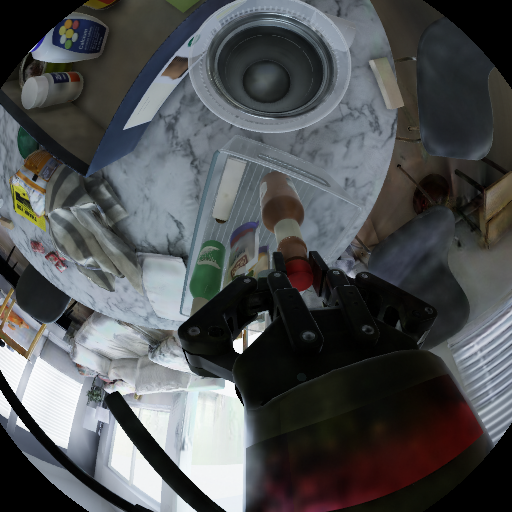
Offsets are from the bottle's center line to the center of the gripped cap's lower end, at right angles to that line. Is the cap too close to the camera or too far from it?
Too far

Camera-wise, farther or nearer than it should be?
Farther
